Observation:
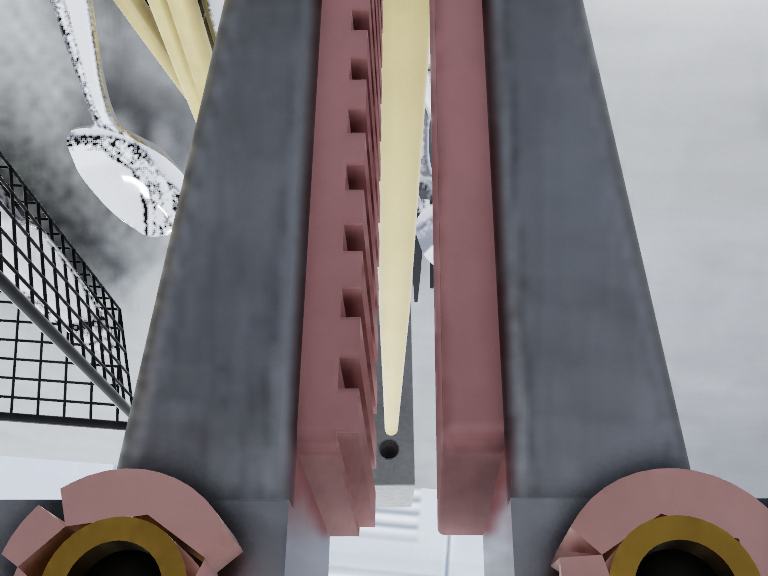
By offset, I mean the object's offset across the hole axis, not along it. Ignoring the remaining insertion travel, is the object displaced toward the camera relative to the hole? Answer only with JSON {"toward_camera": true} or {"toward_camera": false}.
{"toward_camera": false}
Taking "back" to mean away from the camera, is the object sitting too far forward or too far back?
too far back
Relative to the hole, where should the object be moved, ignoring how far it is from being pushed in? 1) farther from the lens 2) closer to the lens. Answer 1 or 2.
2
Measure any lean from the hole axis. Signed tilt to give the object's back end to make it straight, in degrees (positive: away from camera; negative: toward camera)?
+4°
